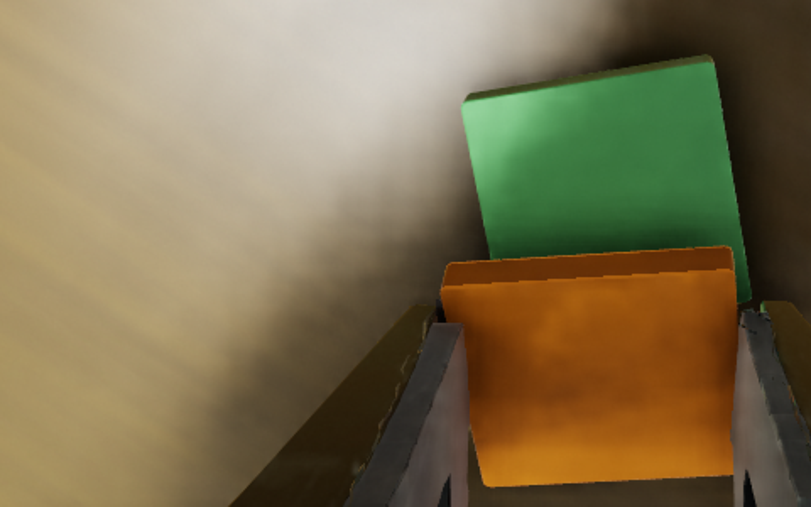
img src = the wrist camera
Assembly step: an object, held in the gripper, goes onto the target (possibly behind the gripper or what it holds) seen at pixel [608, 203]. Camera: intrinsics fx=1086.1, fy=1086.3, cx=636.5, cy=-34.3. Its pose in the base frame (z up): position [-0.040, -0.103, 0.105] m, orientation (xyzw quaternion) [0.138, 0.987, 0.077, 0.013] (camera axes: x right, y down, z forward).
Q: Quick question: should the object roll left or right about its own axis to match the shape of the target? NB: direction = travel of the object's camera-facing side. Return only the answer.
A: Left
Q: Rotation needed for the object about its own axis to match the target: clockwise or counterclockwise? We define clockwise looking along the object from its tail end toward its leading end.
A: Counterclockwise
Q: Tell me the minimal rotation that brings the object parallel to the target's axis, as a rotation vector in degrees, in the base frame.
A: [17, -5, 0]
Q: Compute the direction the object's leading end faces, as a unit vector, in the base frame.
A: [-0.09, -0.29, -0.95]
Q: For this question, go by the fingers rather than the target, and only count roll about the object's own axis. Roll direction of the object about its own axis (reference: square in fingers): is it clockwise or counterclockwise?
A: Counterclockwise
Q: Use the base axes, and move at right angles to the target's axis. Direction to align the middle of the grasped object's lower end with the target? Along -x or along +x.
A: -x
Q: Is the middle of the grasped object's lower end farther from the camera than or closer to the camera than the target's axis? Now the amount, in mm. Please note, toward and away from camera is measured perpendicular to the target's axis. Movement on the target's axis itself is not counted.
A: 11.1 mm farther
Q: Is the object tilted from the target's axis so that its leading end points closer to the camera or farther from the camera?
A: Closer
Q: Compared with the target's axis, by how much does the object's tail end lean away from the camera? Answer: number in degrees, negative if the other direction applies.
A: 18
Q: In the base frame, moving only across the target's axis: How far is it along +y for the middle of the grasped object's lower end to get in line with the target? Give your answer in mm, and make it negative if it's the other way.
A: -10.6
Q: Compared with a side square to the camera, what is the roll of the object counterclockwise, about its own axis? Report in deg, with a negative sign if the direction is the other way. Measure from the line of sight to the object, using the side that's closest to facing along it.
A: 8
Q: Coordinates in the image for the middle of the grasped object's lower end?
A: [602, 358]
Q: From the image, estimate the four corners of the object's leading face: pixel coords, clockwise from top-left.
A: [444, 261], [732, 244], [745, 445], [488, 458]
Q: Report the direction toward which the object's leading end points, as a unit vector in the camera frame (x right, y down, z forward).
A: [0.01, -0.45, 0.89]
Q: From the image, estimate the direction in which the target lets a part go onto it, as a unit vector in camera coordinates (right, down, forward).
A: [0.00, -0.16, 0.99]
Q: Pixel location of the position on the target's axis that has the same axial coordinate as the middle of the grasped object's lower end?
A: [605, 241]
